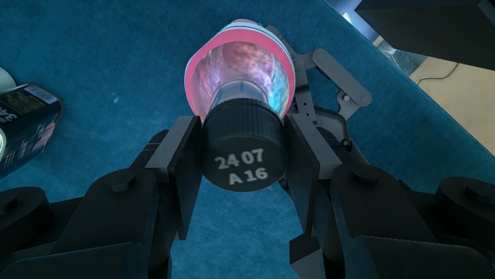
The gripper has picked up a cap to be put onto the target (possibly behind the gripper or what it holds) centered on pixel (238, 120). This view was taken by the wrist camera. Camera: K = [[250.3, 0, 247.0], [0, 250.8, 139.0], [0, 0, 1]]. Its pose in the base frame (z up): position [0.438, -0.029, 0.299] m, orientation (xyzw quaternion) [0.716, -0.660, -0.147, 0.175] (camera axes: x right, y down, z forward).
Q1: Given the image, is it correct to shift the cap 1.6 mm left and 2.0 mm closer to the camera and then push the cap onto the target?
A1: Not yet. Tilt the cap's rear end 17° closer to the camera, pivoting on its leading end. Then make that move, and push it straight on.

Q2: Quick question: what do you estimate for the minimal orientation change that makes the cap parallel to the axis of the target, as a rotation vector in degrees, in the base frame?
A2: [-2, 16, 0]

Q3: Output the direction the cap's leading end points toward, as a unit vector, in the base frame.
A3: [0.28, 0.03, -0.96]

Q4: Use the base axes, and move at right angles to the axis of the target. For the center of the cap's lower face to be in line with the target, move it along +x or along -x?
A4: +x

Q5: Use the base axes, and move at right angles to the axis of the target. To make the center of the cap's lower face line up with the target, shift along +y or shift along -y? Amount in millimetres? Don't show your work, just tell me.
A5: +y, 1.7 mm

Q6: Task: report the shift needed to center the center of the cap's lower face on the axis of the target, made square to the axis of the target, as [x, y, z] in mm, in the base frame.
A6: [1.9, 1.7, 0.0]

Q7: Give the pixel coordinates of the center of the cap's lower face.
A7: (242, 131)

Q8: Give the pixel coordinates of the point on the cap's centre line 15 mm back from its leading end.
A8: (243, 159)

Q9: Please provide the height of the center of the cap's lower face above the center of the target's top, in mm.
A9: 5.6 mm

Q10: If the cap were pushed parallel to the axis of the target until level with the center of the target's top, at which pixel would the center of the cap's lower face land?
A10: (242, 125)

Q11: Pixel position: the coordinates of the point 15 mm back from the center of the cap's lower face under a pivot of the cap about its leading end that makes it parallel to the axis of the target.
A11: (243, 149)

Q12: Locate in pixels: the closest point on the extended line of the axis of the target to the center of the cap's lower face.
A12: (238, 126)
